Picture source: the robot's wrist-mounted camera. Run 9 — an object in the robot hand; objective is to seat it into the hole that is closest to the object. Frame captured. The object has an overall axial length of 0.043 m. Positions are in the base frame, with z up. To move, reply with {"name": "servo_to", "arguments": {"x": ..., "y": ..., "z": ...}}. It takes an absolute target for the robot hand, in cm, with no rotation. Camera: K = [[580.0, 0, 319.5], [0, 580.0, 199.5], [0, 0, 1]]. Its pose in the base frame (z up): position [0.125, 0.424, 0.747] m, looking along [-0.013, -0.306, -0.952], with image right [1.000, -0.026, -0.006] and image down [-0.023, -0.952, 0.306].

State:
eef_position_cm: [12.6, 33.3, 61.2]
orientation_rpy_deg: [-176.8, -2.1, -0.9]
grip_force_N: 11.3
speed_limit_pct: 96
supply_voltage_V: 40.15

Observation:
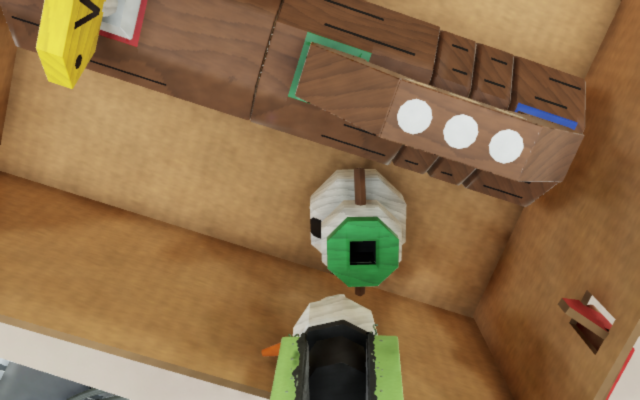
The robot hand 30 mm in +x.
{"name": "servo_to", "arguments": {"x": 15.6, "y": 33.3, "z": 61.2}}
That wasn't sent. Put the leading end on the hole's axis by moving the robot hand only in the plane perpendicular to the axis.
{"name": "servo_to", "arguments": {"x": 13.6, "y": 34.3, "z": 61.2}}
